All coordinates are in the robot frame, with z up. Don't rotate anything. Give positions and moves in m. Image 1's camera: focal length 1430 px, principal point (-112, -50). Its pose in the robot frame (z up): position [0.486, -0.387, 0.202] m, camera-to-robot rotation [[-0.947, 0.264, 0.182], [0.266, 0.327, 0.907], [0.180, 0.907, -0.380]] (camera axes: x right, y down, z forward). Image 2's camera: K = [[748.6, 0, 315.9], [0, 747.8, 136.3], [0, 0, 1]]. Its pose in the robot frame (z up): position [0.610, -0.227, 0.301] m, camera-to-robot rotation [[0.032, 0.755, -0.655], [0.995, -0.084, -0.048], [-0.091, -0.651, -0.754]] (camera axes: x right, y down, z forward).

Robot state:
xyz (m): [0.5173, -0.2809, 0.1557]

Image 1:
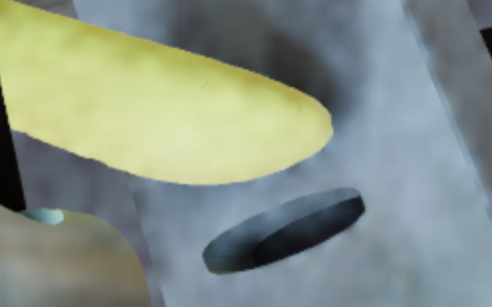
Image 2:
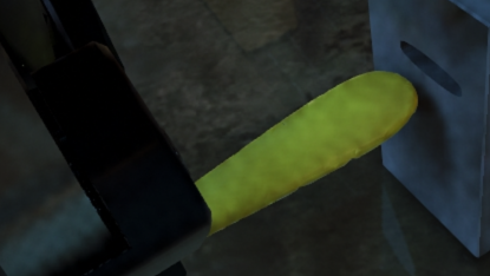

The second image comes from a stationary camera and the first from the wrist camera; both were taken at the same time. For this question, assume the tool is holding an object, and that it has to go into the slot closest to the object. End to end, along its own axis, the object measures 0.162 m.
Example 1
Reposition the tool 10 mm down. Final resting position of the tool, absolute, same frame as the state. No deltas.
[0.5173, -0.2809, 0.1457]
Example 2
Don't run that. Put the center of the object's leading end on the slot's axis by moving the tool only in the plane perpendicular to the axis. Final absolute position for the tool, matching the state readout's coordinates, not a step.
[0.5218, -0.2782, 0.1633]
